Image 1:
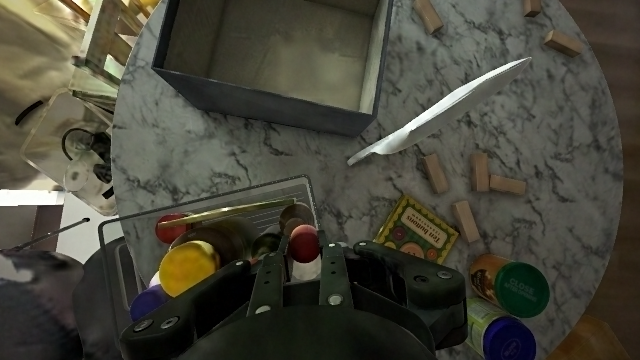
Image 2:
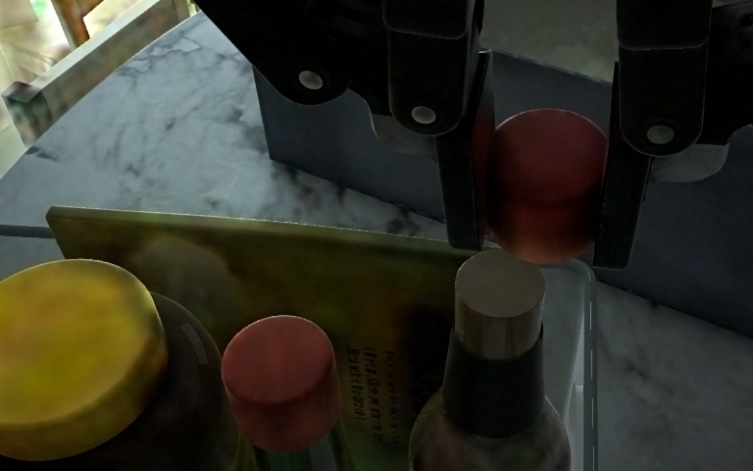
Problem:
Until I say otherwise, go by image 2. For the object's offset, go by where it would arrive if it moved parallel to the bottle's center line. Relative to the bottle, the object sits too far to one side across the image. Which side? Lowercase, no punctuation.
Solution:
right
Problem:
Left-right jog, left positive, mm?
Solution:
8.6 mm
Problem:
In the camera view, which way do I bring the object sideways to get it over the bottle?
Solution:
To the left
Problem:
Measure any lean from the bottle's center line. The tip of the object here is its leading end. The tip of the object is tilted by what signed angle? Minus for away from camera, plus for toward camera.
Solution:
-9°
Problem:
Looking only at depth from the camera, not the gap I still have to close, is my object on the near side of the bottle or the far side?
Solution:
It's on the near side.
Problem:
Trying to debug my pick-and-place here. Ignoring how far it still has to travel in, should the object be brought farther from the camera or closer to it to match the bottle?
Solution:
Farther
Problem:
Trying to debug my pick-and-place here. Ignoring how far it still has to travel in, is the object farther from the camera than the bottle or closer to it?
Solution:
Closer
